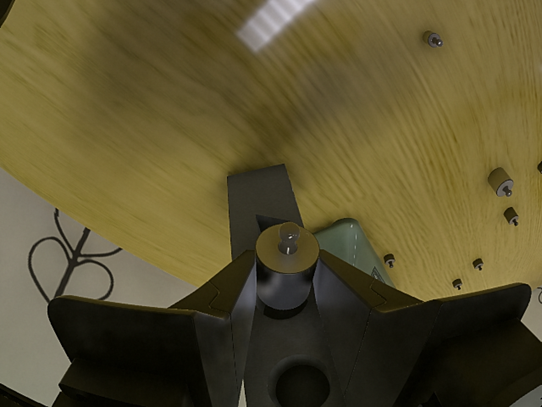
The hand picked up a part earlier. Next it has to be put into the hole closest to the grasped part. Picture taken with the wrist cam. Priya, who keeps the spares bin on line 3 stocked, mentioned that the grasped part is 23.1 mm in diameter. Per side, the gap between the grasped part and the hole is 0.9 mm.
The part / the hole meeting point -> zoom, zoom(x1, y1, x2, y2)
zoom(210, 180, 380, 350)
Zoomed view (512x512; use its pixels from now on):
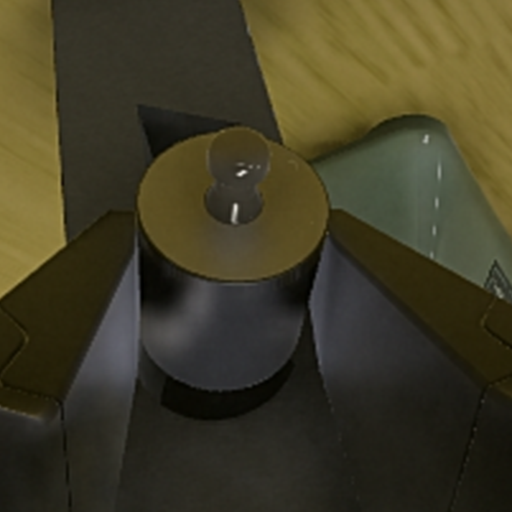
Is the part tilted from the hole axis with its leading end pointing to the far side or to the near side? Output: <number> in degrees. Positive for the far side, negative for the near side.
-1
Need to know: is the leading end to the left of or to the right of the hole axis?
right
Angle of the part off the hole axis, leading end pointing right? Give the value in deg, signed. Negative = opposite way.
-11
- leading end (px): (219,319)
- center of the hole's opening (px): (215,343)
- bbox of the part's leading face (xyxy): [137, 253, 300, 391]
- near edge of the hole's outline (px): (236,417)
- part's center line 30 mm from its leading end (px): (235,184)
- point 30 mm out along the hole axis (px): (183,236)
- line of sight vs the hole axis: 27°
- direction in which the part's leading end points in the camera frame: [-0.03, 0.74, 0.67]
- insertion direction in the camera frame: [0.16, 0.69, 0.70]
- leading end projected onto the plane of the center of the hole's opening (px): (225,342)
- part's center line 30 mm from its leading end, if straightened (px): (186,198)
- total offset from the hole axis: 1.6 mm
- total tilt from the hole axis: 11°
